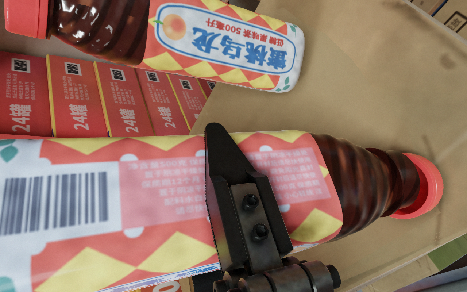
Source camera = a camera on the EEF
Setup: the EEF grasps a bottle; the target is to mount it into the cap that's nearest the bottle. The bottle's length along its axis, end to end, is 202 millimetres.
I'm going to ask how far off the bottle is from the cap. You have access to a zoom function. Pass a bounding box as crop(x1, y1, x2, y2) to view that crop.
crop(177, 0, 467, 290)
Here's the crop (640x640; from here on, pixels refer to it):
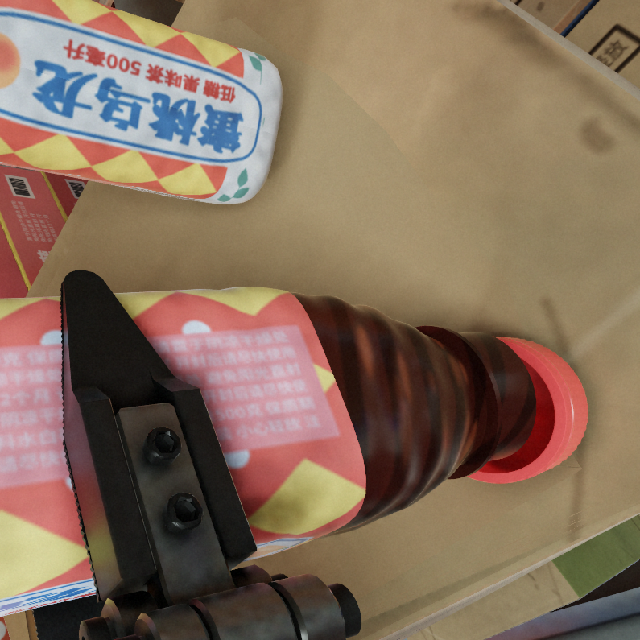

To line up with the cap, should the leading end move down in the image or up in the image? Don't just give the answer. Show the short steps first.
Leading end at [477, 395], cap at [484, 409]
Gap along the axis ≈ 7.3 mm
Pushed straight in, it lands at [489, 393]
Its miss has a component of 14.9 px up in the image
Scale that way ≈ 3.76 px/mm
Offset = 14.9 / 3.76 = 4.0 mm
So: down

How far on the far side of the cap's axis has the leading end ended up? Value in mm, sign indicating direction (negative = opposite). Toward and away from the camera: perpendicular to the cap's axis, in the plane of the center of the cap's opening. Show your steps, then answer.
Leading end at [477, 395], cap at [484, 409]
Gap along the axis ≈ 7.3 mm
Pushed straight in, it lands at [489, 393]
Its miss has a component of 9.7 px toward the camera
Scale that way ≈ 3.76 px/mm
Offset = 9.7 / 3.76 = 2.6 mm
So: -2.6

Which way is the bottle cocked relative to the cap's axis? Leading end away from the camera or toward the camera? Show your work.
If it were straight, the bottle would be seen about 25° from end-on
It's seen about 43° from end-on
Its rear end leans 43 - 25 = 18° away from the camera, so its leading end points toward the camera
So: toward

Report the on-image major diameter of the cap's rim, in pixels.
137

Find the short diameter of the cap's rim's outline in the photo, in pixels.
122

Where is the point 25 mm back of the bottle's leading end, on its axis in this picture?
[401, 405]

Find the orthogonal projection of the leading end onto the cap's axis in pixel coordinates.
[471, 411]

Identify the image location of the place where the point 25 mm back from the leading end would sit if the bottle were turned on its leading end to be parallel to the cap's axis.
[427, 401]
